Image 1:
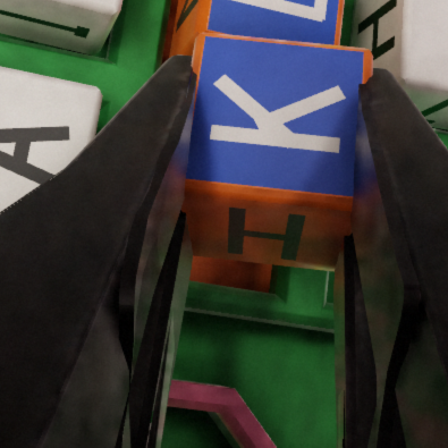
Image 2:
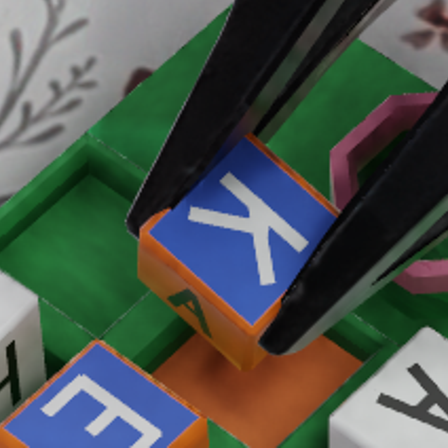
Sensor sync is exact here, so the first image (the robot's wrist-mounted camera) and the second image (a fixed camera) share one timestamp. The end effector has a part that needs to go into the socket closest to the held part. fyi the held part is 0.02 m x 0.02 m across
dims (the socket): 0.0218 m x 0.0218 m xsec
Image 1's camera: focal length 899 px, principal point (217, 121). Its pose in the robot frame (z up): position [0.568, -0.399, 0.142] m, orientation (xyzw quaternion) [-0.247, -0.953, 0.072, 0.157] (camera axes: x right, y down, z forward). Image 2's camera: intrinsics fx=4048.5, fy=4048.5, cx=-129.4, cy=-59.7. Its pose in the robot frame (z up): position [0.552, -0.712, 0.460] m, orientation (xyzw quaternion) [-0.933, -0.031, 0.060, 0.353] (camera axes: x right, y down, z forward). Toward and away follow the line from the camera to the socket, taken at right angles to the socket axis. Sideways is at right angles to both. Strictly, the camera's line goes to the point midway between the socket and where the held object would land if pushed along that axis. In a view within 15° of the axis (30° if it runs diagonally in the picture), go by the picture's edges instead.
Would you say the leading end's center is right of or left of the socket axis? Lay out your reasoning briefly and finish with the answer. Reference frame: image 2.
Leading end at (240, 271), socket at (256, 353)
Gap along the axis ≈ 16.6 mm
Pushed straight in, it lands at (243, 346)
Its miss has a component of 12.0 px left
Scale that way ≈ 7.55 px/mm
Offset = 12.0 / 7.55 = 1.6 mm
Final answer: Left

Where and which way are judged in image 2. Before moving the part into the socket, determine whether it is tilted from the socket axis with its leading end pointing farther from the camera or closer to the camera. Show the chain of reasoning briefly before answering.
Leading end at (240, 271)
20 mm back along its center line: (247, 229)
If it were straight, that would be at (237, 176)
The difference has a component of 46.5 px closer to the camera
At about 6.29 px/mm, that's 46.5 / 6.29 = 7.4 mm
Its rear end leans asin(7.4 / 20) = 22° that way, so its leading end points farther from the camera
Final answer: Farther

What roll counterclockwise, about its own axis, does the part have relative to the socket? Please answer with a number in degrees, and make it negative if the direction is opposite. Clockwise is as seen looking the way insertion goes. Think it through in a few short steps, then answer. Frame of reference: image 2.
Across its leading end, its midline runs from (183, 220) to (298, 322)
Matched to the socket, that would run from (183, 221) to (299, 321)
So it's rolled about 1° clockwise
Final answer: -1

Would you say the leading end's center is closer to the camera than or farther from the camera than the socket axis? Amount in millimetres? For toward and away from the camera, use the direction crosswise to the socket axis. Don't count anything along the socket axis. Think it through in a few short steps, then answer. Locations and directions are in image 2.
Image 2: leading end at (240, 271), socket at (256, 353)
Image 1: leading end at (267, 190), socket at (217, 206)
Let g be the gap along the axis, d the offset away from image 2's camera, and s the offset to the right in image 2
s ≈ -1.6 mm
In image 2 it looks 10.7 mm out along the axis: 0.58 g + 0.81 d = 10.7
In image 1 it looks 1.0 mm across the axis (down is positive): 0.99 d + 0.14 s = 1.0
Solving: g = 16.7 mm, d = 1.2 mm
Final answer: 1.2 mm farther

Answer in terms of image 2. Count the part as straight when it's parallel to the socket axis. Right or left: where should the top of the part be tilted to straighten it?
left

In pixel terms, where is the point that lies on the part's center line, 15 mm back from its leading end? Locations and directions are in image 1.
(274, 134)

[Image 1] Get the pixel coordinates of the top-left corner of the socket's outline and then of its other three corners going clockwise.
(149, 111), (303, 142), (285, 301), (123, 275)

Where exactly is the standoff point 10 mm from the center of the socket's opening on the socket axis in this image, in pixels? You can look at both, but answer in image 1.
(237, 196)

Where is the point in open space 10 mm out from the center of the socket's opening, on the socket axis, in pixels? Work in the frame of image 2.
(254, 309)

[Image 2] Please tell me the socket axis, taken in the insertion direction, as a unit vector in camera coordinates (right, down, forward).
[0.09, 0.66, 0.74]

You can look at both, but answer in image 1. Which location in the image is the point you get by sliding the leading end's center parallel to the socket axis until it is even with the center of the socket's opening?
(230, 207)

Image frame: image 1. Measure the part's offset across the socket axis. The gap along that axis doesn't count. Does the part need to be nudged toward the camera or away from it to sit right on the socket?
Toward it

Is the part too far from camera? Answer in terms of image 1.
Yes
